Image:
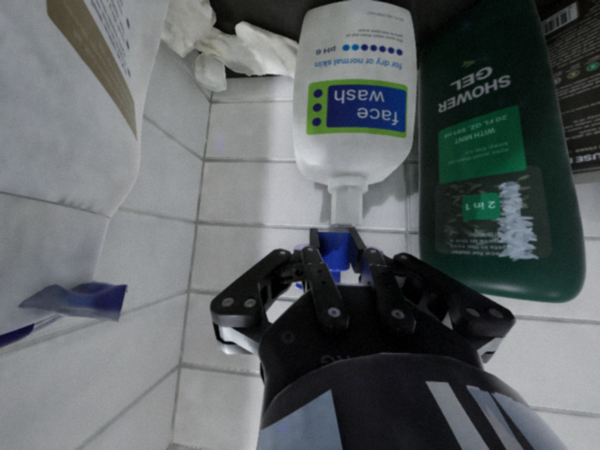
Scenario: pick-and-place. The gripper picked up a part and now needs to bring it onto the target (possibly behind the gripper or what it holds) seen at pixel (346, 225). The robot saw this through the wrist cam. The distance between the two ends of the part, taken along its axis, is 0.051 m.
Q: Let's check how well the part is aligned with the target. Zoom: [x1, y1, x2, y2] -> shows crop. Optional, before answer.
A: [300, 210, 400, 310]
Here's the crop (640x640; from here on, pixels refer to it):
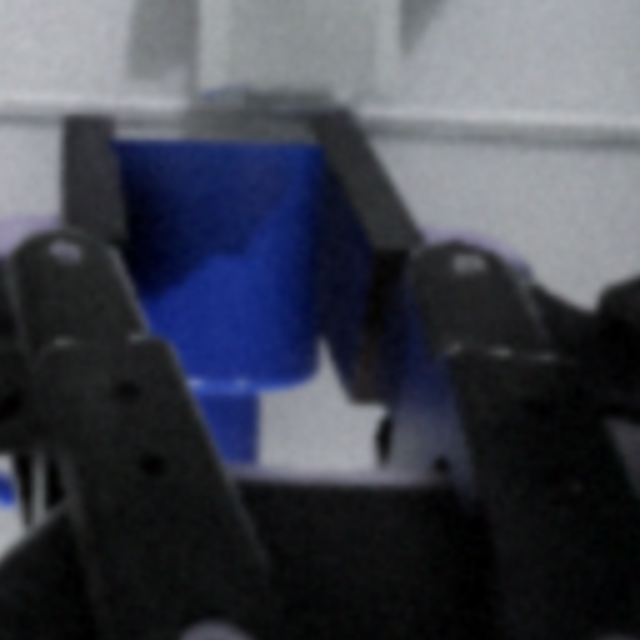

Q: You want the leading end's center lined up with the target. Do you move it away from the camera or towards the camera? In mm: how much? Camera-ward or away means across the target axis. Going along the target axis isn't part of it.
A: Can't tell exactly from this view: somewhere between 22.0 mm towards and 1.0 mm towards. I'd look again from closer, or from another side.

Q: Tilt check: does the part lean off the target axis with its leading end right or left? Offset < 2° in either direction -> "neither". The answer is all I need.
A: neither

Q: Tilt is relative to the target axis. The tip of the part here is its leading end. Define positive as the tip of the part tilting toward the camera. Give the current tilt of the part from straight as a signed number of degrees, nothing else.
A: 5

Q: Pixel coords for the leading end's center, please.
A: (212, 141)

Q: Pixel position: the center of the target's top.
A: (296, 97)

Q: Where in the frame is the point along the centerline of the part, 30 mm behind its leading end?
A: (208, 364)

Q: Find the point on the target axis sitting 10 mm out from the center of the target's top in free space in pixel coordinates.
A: (294, 175)

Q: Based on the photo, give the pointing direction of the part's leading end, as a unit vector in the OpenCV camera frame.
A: [0.03, -1.00, 0.04]

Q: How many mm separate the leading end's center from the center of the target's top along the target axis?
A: 5.4 mm

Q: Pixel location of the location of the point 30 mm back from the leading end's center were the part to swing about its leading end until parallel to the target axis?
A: (205, 366)

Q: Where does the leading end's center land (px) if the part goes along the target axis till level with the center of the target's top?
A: (213, 102)

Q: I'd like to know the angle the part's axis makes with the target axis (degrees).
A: 5°
